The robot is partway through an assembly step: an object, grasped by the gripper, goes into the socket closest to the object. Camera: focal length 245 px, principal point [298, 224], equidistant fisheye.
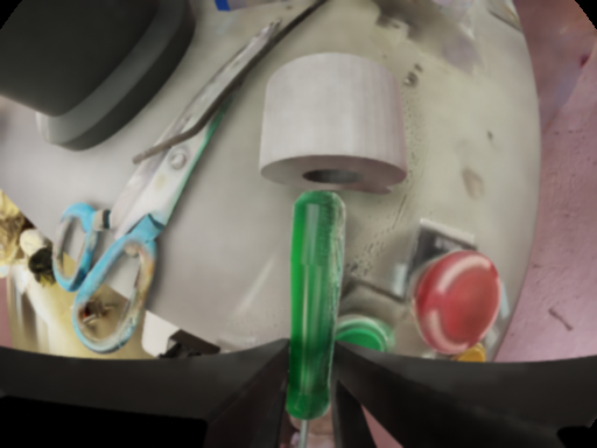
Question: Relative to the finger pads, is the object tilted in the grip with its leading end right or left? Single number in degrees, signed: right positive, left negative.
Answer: 0
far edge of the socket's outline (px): [332, 183]
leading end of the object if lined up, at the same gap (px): [332, 192]
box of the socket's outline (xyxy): [302, 169, 364, 183]
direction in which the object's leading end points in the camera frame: [0.05, -1.00, 0.03]
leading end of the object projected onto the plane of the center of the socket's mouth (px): [320, 176]
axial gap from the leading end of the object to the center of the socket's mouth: 5 mm
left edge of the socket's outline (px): [302, 176]
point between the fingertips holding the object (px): [310, 356]
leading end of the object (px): [319, 191]
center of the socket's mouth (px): [333, 177]

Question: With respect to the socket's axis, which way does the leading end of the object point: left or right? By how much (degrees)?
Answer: 0°

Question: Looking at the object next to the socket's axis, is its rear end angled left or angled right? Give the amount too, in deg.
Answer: 0°
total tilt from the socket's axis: 0°
